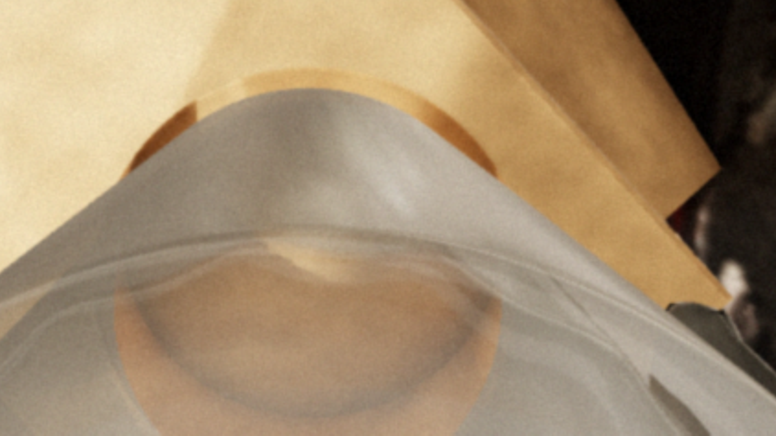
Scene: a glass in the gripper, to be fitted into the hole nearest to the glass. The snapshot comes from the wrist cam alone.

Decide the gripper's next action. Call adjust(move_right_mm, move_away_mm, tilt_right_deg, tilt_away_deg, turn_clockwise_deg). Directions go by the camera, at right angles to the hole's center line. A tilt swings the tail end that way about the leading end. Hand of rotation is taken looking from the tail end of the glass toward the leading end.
adjust(0.4, 0.1, 0, 11, 0)
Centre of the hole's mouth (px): [311, 282]
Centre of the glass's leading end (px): [308, 296]
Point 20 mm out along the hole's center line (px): [309, 334]
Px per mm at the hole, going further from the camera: 6.0
